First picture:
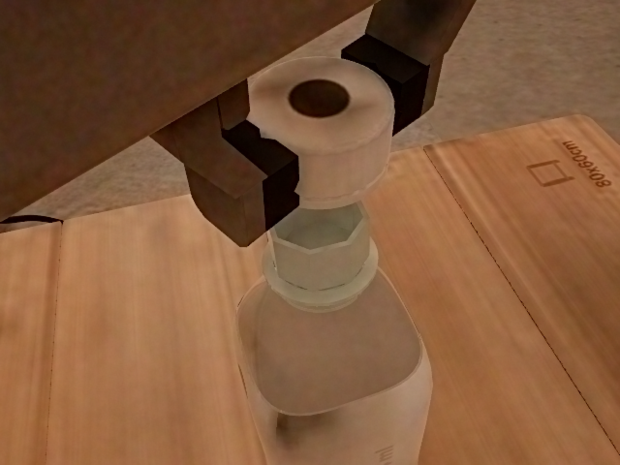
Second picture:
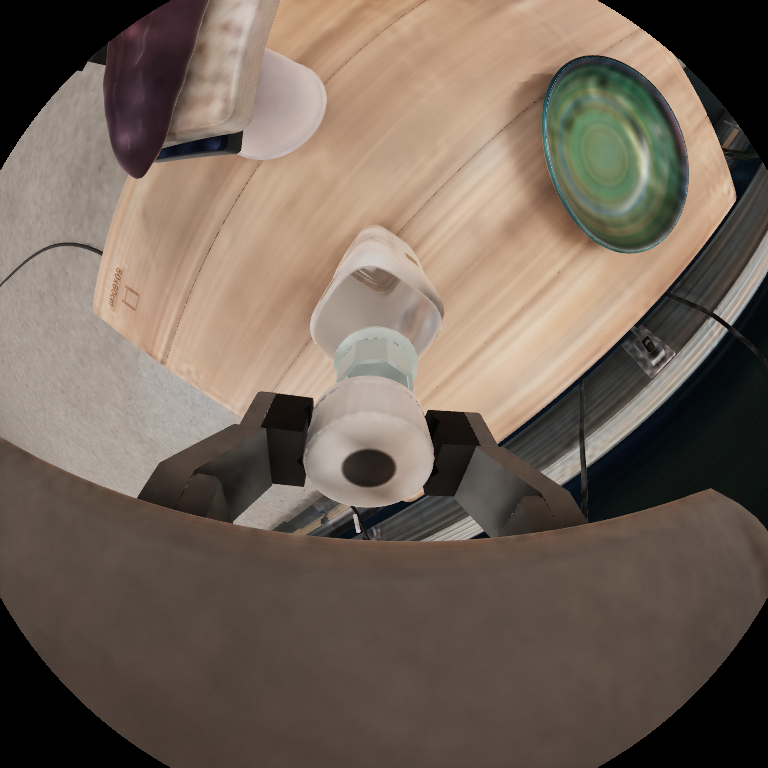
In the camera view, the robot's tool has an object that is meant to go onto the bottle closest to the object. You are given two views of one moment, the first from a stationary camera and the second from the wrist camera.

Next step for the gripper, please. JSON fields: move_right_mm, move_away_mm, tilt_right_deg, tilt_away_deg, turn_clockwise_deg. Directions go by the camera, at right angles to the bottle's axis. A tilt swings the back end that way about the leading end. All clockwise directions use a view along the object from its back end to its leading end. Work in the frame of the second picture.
{"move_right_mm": 2.1, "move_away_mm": 0.6, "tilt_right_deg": -2, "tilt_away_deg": 6, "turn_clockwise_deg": 0}
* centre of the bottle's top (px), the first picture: [315, 214]
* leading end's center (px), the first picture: [319, 159]
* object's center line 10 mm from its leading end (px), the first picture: [319, 125]
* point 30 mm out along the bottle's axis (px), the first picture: [307, 112]
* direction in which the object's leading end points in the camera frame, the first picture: [0.01, 0.64, 0.77]
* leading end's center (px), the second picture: [367, 424]
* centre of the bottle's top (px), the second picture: [375, 392]
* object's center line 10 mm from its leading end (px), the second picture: [368, 448]
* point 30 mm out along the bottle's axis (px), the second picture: [375, 464]
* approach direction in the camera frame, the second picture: [-0.02, -0.57, 0.82]
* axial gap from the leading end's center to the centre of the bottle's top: 16.3 mm
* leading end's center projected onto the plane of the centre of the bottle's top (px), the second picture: [369, 390]
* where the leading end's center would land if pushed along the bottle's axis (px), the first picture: [322, 211]
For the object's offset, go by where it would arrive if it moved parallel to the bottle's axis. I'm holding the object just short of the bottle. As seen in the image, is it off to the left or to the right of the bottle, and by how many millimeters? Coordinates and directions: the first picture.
To the right, 1.8 mm
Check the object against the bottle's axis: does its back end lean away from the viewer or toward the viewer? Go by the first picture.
toward
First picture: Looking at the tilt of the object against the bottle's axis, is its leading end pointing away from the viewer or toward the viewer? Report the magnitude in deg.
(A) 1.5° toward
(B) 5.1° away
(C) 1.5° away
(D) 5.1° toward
B
